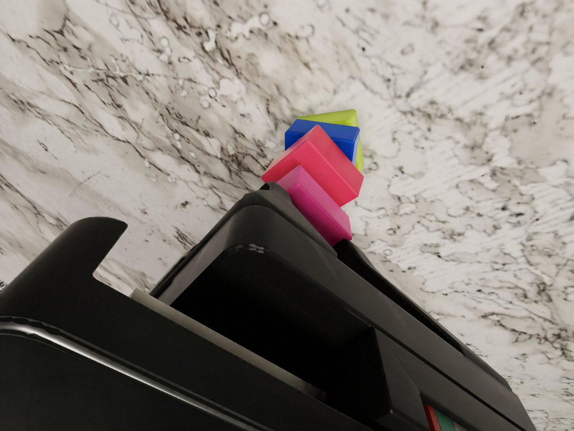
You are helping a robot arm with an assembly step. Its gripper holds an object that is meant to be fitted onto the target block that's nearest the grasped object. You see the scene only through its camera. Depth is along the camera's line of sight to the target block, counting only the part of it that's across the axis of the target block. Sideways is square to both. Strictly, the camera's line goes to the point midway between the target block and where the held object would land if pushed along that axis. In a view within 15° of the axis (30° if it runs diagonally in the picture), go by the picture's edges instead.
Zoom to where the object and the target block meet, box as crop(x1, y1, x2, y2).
crop(200, 90, 380, 270)
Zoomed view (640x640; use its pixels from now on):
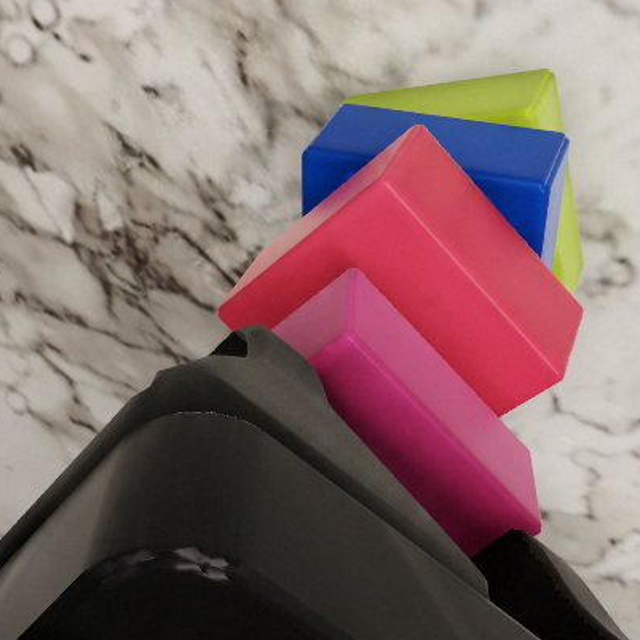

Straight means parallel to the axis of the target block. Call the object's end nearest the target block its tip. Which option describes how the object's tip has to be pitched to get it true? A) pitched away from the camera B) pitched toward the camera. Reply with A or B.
B

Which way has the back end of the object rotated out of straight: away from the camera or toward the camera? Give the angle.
Toward the camera, 10°

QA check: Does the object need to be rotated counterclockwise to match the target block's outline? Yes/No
Yes

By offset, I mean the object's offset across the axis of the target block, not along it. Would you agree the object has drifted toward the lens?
No

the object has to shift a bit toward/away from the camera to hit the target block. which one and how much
toward, 4.9 mm
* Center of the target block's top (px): (382, 346)
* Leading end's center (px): (339, 438)
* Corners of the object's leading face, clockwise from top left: (148, 424), (354, 262), (533, 451), (328, 586)
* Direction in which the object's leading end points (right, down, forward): [0.06, -0.55, 0.83]
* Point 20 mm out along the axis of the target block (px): (328, 448)
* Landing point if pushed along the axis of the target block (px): (371, 378)
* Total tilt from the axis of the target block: 16 degrees
